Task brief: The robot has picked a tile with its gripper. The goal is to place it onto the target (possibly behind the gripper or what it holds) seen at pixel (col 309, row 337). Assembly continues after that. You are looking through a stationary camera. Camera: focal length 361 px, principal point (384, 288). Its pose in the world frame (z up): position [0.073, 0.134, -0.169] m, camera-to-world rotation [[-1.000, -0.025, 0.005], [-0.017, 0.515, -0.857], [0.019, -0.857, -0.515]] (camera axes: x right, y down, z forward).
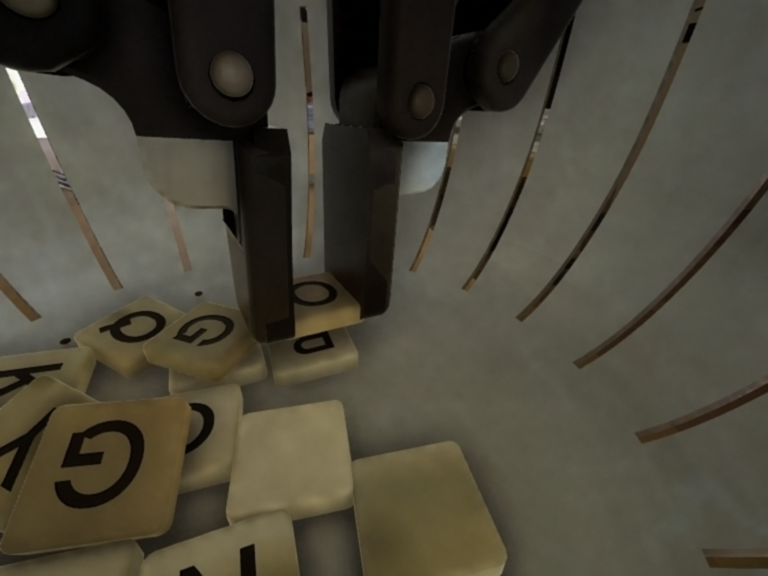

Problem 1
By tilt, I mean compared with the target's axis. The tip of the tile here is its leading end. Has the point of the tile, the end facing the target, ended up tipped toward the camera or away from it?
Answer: Toward the camera

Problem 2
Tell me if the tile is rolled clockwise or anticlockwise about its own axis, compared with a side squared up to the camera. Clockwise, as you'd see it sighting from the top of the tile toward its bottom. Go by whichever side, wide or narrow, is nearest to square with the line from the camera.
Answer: Anticlockwise

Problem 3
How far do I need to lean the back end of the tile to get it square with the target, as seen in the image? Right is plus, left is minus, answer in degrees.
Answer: -4°

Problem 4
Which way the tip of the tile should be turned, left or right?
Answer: It should be turned to the right.

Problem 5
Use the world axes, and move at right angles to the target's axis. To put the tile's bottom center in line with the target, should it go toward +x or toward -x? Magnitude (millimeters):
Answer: +x, 1 mm

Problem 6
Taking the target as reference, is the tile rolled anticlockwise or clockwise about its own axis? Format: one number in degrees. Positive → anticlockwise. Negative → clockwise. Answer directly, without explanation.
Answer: 8

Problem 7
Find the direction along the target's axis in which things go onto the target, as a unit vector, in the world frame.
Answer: [0.00, 0.00, -1.00]

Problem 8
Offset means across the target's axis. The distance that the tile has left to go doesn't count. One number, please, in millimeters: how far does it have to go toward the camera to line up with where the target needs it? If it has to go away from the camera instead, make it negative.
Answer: +1 mm

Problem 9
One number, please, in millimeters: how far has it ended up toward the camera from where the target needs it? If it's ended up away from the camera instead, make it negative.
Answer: -1 mm

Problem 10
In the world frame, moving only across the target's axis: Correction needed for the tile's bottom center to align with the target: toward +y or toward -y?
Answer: +y

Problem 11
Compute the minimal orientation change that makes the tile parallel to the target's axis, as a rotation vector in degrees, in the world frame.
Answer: [-4, 3, 0]

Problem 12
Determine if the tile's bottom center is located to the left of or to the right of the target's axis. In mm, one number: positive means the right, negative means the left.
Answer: 1
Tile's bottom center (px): (311, 310)
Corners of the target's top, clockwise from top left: (263, 323), (337, 308), (360, 353), (273, 375)
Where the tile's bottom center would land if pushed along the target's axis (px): (313, 334)
